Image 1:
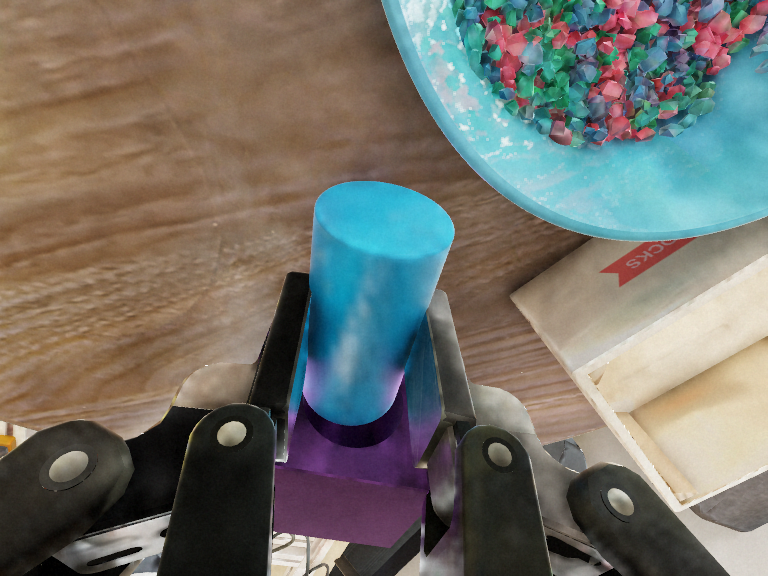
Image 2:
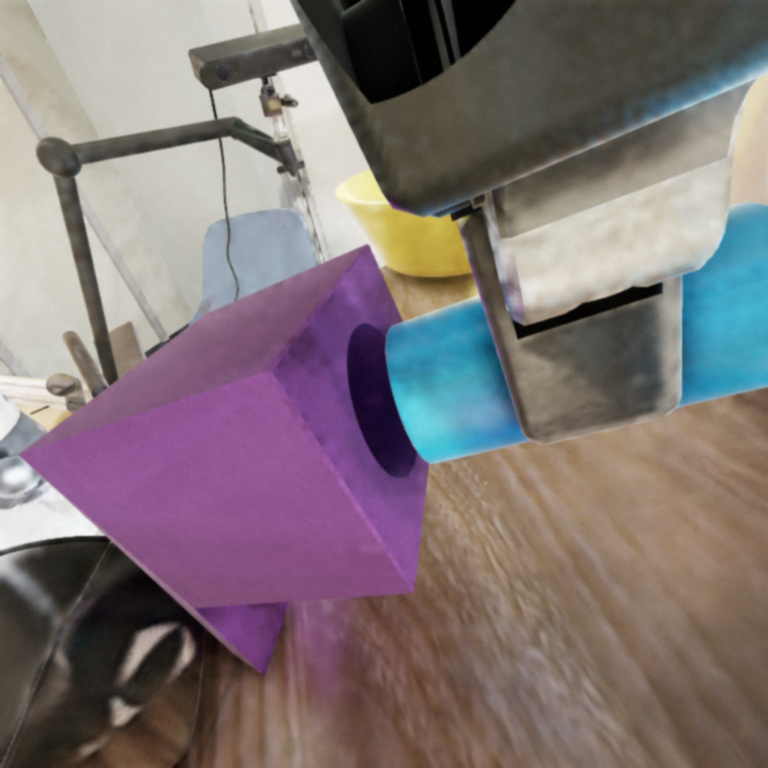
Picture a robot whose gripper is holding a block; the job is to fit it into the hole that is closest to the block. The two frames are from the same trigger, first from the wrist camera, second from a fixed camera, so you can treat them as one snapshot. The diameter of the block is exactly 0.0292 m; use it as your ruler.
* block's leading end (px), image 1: (349, 382)
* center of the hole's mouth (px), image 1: (354, 397)
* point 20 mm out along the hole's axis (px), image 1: (368, 359)
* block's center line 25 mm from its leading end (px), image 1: (361, 327)
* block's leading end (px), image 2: (413, 394)
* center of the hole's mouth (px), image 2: (387, 398)
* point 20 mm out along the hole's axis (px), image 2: (485, 372)
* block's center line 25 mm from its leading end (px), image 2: (537, 357)
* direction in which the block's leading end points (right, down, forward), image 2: [-0.91, 0.28, 0.30]
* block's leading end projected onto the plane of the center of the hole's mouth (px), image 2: (393, 399)
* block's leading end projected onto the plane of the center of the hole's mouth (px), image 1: (347, 390)
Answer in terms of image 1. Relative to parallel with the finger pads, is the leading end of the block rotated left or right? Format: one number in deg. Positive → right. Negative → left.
0
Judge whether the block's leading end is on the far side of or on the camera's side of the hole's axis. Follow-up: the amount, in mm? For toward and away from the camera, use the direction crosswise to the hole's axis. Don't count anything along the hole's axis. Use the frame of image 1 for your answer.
1.5 mm to the far side
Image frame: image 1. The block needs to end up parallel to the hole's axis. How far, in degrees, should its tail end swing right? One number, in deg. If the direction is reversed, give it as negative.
4
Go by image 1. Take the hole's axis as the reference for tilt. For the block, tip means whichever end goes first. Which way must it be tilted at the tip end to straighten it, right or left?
left
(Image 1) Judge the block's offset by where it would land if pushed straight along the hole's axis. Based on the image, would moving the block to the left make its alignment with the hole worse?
Yes
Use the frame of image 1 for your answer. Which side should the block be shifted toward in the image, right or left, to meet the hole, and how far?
Right, 2.9 mm
